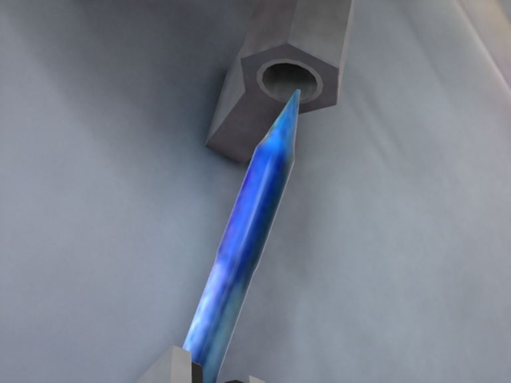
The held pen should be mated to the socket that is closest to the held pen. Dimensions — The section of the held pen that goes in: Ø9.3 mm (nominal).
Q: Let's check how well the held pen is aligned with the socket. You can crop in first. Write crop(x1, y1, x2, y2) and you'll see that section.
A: crop(170, 30, 370, 230)
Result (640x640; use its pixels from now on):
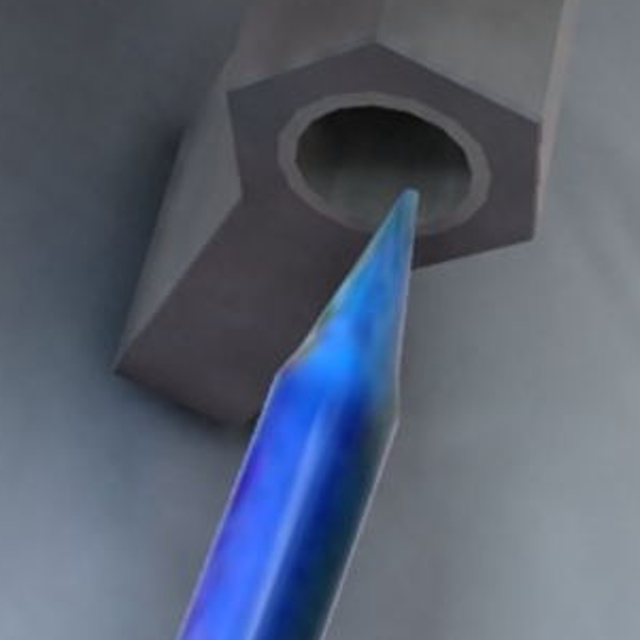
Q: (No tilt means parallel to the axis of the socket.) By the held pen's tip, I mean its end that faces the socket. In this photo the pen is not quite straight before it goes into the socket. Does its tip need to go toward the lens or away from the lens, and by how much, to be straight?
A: Away from the lens, 9°
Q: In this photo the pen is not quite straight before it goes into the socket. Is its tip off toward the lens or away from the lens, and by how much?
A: Toward the lens, 9°
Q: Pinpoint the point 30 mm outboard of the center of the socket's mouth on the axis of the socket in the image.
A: (304, 499)
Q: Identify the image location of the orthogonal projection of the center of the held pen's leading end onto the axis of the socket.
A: (376, 195)
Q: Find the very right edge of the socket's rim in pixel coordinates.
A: (471, 188)
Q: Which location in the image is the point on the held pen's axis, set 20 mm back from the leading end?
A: (330, 424)
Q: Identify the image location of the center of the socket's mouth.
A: (383, 168)
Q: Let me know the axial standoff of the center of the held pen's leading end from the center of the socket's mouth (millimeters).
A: 3 mm
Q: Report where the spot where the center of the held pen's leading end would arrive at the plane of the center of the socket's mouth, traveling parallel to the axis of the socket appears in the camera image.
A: (417, 165)
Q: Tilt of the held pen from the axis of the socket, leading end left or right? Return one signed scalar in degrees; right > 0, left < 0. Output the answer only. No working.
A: +6
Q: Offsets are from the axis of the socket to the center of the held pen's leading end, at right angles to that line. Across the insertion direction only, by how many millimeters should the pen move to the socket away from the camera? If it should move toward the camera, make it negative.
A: +1 mm
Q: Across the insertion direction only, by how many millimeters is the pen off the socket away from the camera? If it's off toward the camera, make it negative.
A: -1 mm
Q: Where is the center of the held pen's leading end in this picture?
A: (411, 193)
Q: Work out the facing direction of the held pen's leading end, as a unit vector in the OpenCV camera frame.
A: [0.32, -0.89, 0.34]
